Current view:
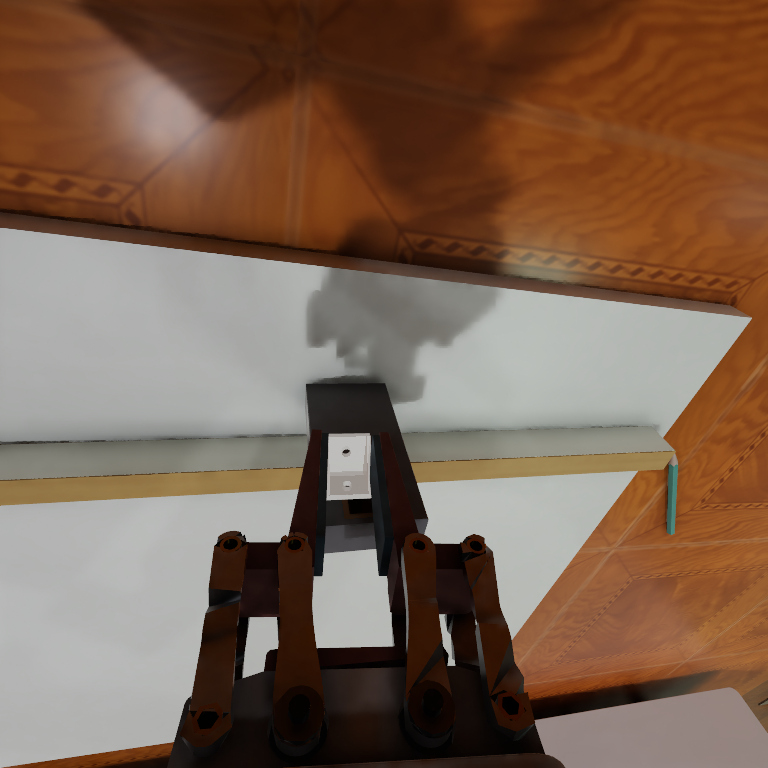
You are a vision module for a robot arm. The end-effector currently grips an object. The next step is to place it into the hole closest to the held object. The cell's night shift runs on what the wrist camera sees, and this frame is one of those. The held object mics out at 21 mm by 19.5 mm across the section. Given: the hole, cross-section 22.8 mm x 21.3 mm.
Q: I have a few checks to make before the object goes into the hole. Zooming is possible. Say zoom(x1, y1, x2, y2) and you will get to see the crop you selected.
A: zoom(210, 370, 410, 570)
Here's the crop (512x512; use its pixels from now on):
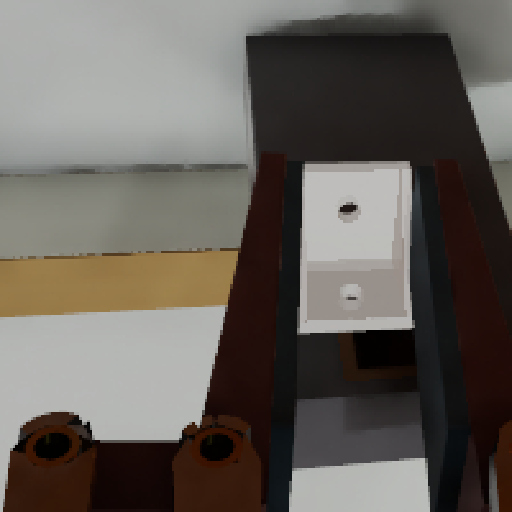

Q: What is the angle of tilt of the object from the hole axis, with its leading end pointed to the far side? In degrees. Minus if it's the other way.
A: -11

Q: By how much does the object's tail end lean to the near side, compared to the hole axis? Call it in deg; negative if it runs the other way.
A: -11

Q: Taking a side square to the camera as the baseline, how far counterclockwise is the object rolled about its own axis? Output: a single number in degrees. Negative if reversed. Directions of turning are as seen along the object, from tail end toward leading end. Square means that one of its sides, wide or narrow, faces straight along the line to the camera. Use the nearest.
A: 10

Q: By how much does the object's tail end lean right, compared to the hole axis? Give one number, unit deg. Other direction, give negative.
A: -2

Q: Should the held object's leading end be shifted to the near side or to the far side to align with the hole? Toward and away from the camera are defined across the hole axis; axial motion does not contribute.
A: Far side

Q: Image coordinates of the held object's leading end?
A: [348, 295]

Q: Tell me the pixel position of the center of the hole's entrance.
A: [411, 318]

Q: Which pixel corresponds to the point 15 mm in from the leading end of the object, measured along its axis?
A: [355, 226]

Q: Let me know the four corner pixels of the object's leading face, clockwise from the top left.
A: [286, 264], [397, 260], [415, 328], [295, 333]

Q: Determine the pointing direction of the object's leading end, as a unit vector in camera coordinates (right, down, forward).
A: [-0.11, 0.90, 0.42]

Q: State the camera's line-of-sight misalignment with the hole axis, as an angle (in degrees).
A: 41

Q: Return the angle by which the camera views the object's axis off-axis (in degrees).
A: 52

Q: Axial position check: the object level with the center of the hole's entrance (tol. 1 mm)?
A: No

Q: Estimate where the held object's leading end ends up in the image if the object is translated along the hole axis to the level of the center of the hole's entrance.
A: [345, 323]

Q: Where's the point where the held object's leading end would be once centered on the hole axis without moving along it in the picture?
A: [415, 290]

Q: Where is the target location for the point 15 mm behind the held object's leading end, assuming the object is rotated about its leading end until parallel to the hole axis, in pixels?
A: [355, 237]

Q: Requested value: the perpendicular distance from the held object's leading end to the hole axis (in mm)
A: 12
